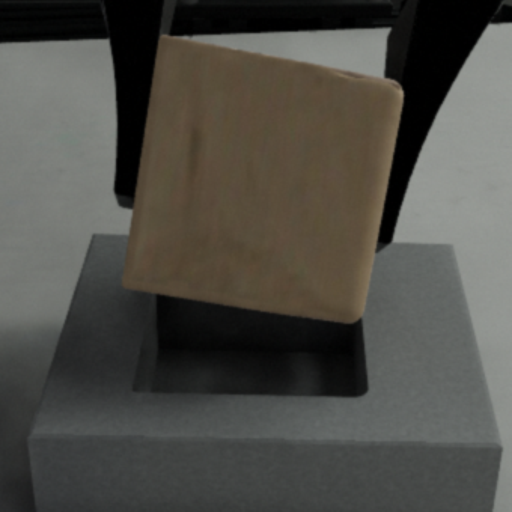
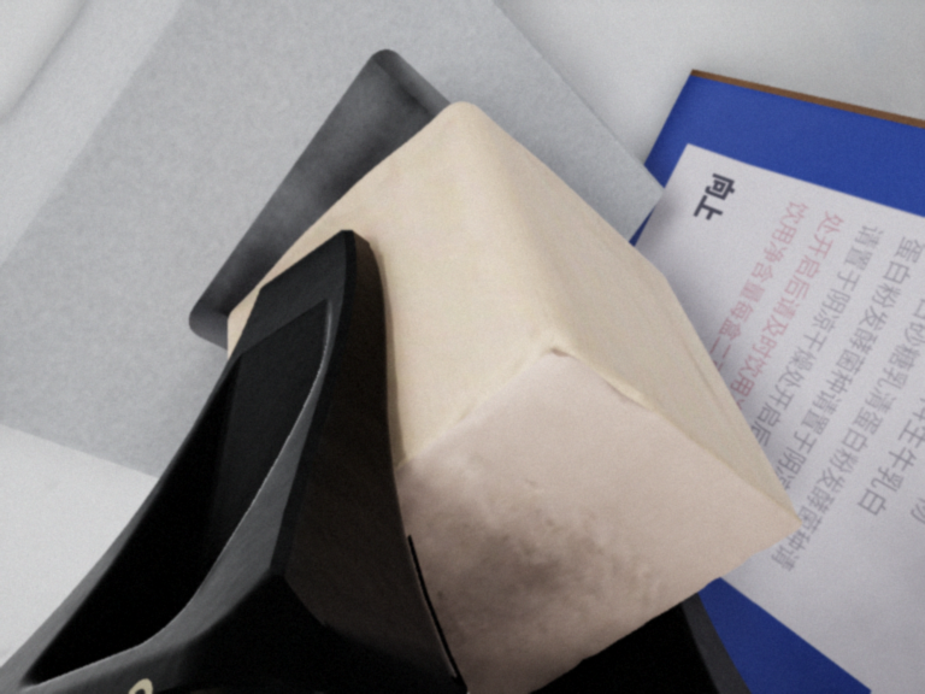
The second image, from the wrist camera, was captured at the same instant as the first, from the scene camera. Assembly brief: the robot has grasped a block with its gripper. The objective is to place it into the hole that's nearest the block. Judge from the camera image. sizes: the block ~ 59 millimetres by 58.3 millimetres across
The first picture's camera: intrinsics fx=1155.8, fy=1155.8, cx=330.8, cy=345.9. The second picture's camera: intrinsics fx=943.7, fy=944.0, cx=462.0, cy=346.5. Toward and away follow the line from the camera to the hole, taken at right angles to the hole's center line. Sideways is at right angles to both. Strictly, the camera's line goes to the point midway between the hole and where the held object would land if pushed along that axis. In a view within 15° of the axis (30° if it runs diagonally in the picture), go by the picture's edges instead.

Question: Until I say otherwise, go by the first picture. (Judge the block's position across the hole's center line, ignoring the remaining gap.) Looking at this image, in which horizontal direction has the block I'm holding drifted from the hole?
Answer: To the left.
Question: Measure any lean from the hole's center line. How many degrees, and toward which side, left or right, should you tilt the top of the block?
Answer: 9 degrees, left
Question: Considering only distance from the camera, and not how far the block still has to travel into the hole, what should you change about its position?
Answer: Move it farther from the camera
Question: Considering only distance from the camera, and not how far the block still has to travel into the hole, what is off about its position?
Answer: It is too close to the camera
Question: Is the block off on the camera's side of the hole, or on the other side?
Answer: the camera's side
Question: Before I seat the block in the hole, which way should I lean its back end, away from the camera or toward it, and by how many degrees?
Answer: Toward the camera, by 22 degrees.
